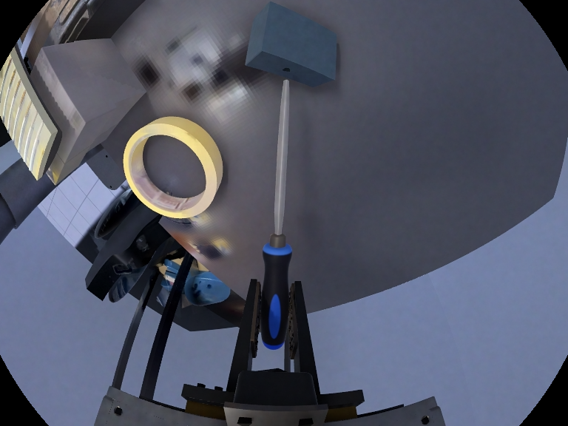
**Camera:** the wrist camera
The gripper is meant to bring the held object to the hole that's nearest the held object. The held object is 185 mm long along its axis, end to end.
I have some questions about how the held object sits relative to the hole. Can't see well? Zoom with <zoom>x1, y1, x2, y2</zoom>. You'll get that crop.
<zoom>240, 40, 340, 140</zoom>
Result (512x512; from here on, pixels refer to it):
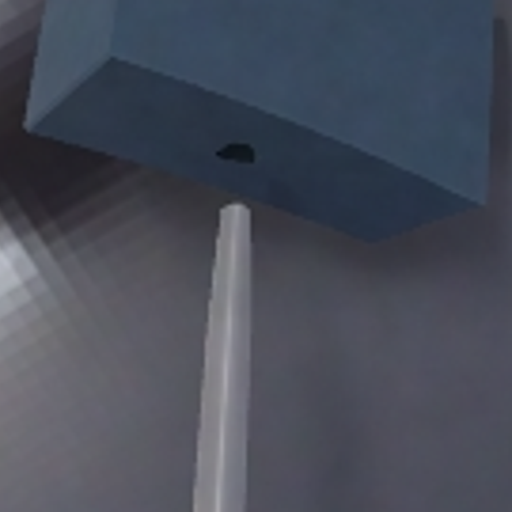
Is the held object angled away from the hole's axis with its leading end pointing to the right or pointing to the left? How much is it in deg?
2° left
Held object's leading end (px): (235, 209)
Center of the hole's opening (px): (241, 154)
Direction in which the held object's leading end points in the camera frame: [0.05, -0.98, -0.19]
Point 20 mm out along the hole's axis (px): (225, 301)
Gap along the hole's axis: 9 mm
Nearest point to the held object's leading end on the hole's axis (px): (234, 215)
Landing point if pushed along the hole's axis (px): (241, 147)
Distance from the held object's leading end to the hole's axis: 2 mm
